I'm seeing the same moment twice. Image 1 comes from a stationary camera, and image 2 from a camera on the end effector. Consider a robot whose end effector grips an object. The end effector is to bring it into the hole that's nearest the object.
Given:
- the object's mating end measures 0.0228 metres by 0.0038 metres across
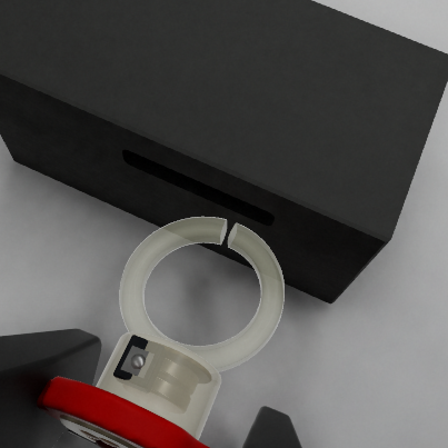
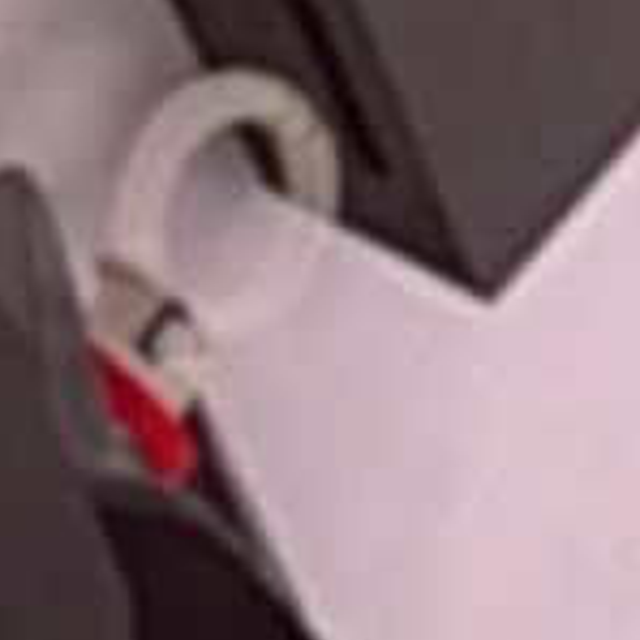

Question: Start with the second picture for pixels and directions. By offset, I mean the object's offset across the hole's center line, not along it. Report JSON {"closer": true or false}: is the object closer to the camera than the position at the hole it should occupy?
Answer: {"closer": false}
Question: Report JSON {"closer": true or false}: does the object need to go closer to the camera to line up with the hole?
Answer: {"closer": true}
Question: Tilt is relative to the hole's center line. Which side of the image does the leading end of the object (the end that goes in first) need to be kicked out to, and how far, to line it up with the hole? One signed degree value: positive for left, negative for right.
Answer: -5°
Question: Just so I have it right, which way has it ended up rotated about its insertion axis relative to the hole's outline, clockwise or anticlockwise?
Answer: Anticlockwise
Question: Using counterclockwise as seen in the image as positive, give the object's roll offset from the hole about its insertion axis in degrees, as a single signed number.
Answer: 8
